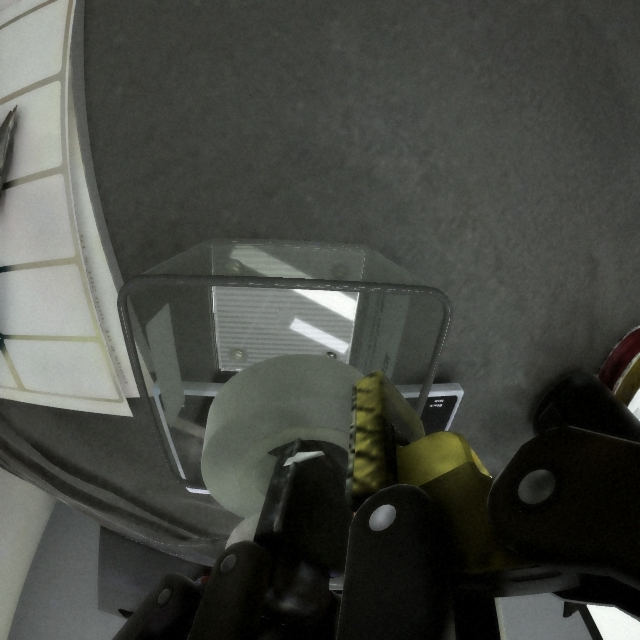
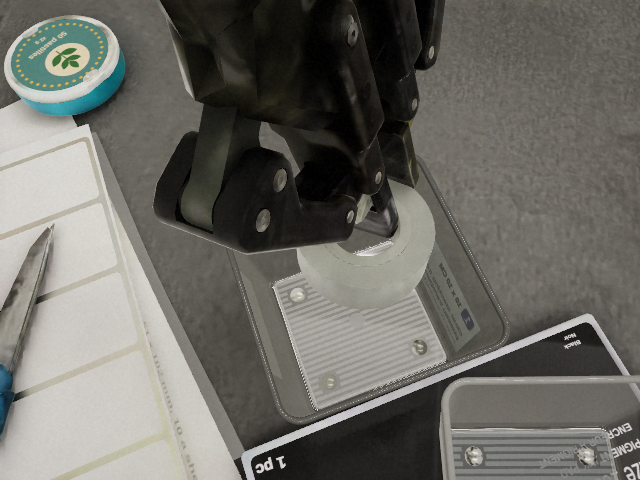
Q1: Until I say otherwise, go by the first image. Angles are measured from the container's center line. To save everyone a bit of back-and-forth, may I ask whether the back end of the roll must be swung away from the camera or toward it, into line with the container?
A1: Away

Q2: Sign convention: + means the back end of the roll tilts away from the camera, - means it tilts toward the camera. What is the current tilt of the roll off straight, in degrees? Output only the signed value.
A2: -5

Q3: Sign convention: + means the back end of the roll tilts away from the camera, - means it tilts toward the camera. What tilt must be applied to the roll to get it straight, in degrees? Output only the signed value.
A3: +5

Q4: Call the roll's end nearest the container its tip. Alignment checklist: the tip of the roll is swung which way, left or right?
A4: left

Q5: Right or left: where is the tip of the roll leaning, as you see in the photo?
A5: left

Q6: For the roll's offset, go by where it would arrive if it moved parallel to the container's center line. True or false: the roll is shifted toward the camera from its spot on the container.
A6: True

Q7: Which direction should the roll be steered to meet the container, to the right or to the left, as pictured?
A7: It should be steered to the left.
